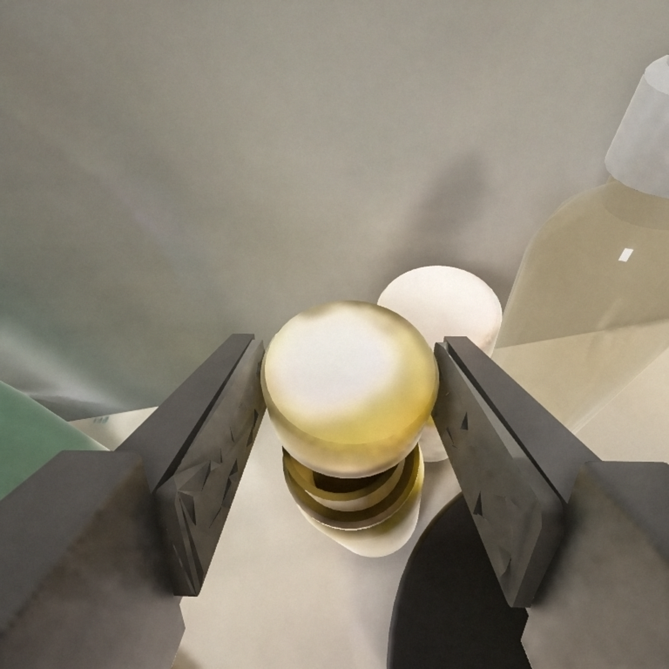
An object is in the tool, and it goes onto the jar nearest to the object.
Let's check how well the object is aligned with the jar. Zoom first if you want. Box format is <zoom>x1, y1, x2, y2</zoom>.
<zoom>220, 300, 480, 560</zoom>
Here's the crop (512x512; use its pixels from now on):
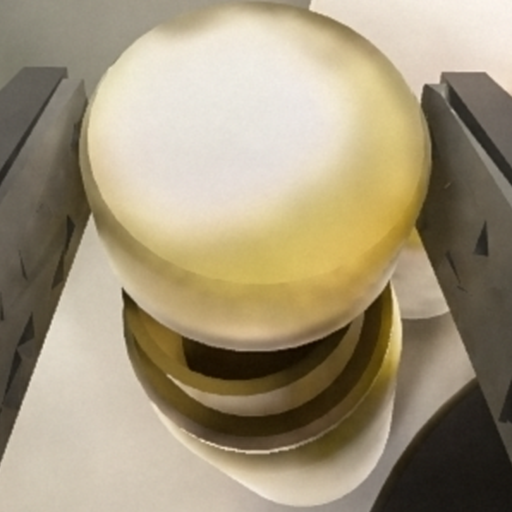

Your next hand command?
Swing the object's rear end 10° left, pivoting on its leading end. Shift the object 3.6 mm left and 4.0 mm towards the camera. Then guide it straight on.
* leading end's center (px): (250, 197)
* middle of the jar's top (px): (239, 263)
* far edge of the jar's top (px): (203, 162)
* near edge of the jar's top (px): (283, 389)
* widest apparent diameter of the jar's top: 248 px
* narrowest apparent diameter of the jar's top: 235 px
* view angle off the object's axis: 27°
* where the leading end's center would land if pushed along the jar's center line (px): (257, 218)
